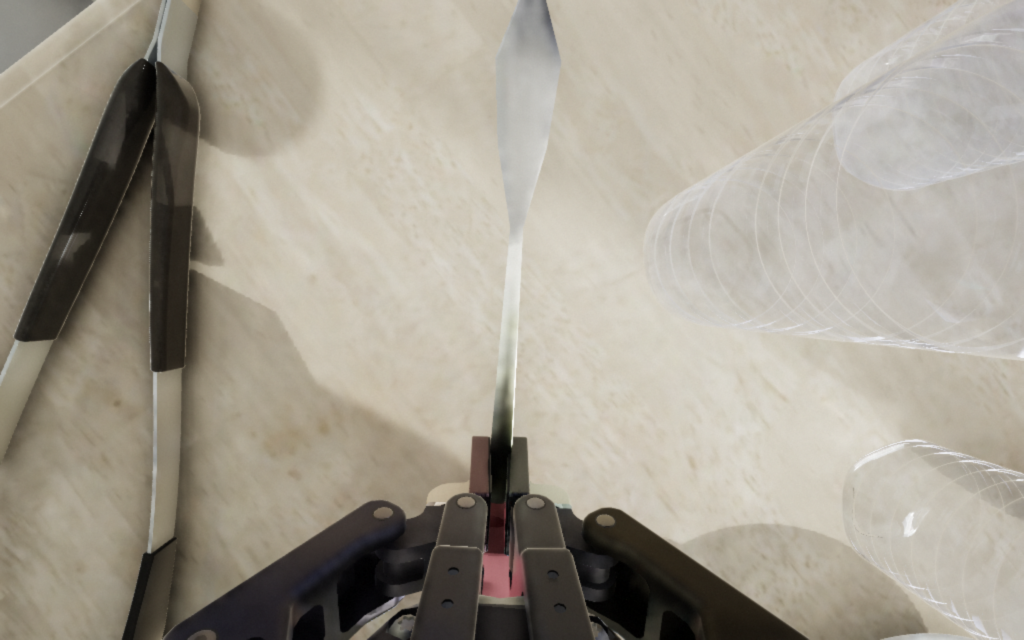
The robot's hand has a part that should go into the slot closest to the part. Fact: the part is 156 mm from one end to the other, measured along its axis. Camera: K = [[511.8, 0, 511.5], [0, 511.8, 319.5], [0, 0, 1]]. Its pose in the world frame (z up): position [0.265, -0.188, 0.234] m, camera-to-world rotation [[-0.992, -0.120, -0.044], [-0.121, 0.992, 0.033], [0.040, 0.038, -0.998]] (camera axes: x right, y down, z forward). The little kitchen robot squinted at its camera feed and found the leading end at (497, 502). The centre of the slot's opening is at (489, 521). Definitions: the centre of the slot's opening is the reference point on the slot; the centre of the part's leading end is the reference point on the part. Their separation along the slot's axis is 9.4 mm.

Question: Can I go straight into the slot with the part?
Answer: Not yet. Tilt the part's back end 6.4° closer to the camera, pivoting on its leading end. Shift the part 2.2 mm left and 1.6 mm farther from the camera. Then guide it straight in.
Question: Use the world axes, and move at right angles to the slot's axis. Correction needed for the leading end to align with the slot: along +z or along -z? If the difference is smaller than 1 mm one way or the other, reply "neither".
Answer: -z
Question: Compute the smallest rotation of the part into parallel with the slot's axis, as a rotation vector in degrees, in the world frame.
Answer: [-6, 0, 0]
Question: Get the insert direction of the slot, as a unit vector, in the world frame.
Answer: [-0.06, 0.95, -0.30]
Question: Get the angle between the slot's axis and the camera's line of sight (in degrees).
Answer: 48.9°
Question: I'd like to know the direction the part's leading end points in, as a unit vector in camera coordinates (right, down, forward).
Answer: [-0.07, 0.97, 0.23]
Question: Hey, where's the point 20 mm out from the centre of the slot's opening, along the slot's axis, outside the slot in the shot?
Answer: (493, 473)
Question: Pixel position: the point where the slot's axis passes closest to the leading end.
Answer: (491, 499)
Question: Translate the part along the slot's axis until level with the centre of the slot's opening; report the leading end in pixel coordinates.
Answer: (495, 524)
